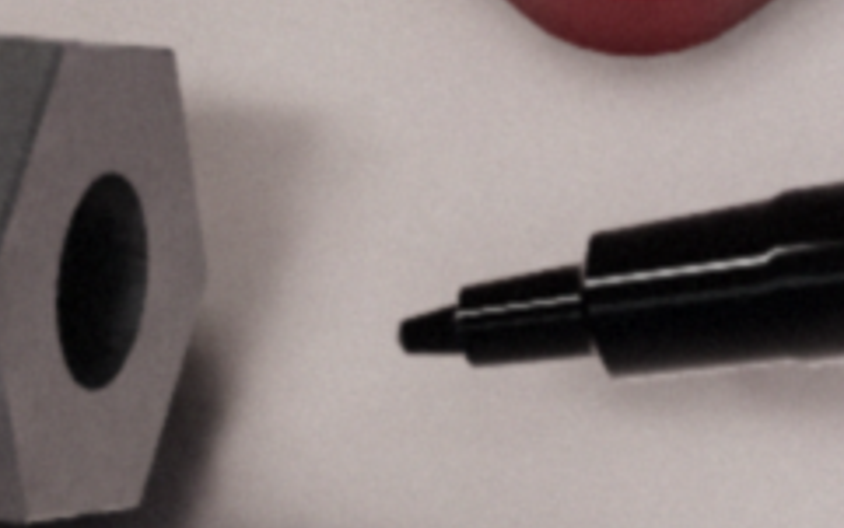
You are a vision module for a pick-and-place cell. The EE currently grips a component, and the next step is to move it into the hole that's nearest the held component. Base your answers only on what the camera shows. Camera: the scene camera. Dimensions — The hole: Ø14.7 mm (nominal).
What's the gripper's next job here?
Swing the component's back end 14 deg toward the bottom of the picture and 4 deg to the near side, pivoting on its leading end. Shift the component 0.002 m toward the top of the picture and 0.003 m to the near side. Then push it straight in.
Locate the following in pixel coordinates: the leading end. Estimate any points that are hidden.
(391, 340)
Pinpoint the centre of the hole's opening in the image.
(103, 281)
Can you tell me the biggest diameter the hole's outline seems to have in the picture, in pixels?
218 px
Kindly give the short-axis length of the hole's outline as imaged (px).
89 px
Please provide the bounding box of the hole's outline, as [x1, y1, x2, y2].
[56, 173, 148, 389]
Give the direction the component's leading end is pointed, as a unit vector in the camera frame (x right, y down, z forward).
[-0.95, 0.15, 0.28]
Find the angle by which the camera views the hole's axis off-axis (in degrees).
66 deg
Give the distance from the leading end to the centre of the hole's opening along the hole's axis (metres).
0.020 m
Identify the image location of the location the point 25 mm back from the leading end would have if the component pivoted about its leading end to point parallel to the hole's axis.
(749, 378)
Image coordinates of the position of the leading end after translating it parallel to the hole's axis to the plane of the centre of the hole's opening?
(118, 310)
